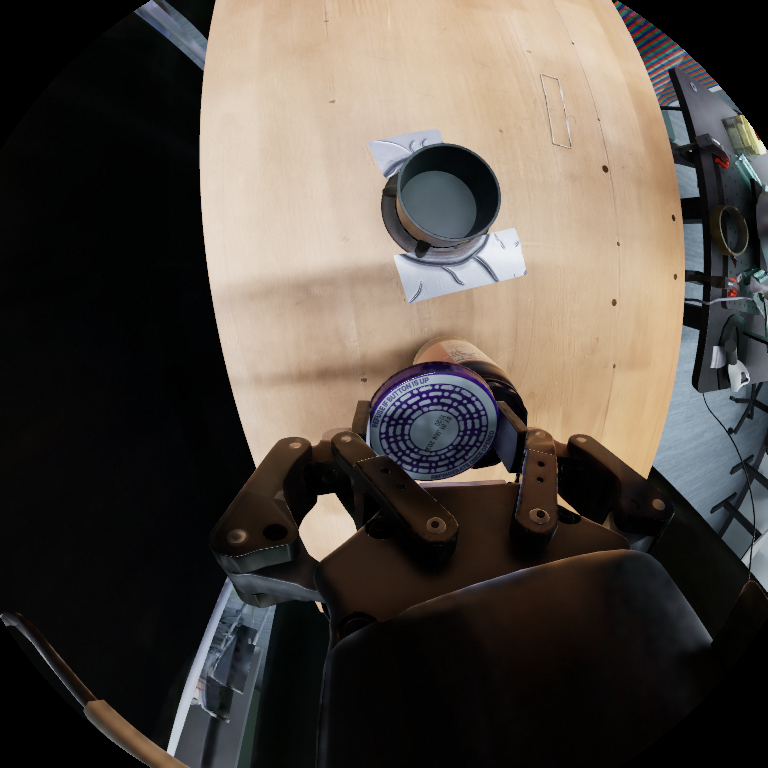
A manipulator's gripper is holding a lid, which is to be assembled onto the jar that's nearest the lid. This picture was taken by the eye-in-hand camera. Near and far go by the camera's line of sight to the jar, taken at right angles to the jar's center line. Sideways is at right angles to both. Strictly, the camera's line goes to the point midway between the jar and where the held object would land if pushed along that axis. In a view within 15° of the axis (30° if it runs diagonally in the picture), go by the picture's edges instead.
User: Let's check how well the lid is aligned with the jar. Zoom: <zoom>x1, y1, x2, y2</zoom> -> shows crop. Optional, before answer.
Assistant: <zoom>250, 190, 590, 530</zoom>
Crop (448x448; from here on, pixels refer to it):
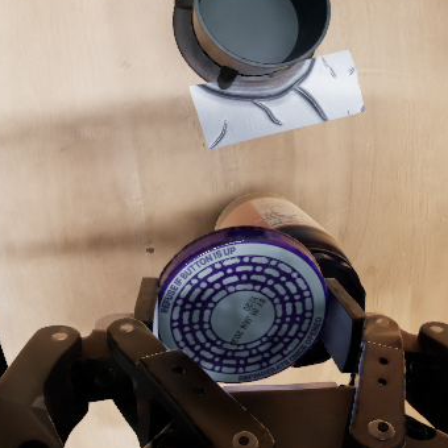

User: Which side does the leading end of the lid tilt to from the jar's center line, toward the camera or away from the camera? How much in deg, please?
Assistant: toward, 6°

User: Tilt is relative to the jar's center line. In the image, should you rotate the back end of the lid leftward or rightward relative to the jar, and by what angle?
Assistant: Rightward, 3°

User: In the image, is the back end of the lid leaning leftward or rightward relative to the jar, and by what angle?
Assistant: Leftward, 3°

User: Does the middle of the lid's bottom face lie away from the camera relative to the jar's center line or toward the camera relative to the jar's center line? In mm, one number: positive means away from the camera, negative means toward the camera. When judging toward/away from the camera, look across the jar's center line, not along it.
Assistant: -36

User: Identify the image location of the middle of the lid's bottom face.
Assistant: [240, 306]

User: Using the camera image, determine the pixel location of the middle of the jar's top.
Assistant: [310, 316]

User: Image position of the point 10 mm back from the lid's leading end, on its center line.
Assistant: [243, 321]

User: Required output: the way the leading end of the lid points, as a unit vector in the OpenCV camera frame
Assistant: [0.00, -0.45, 0.89]

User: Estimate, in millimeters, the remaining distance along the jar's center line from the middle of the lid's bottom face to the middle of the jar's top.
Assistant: 26 mm

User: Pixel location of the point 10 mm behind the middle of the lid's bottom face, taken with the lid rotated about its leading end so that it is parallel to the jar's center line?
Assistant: [244, 318]

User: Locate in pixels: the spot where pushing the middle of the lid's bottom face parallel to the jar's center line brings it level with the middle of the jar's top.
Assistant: [231, 279]
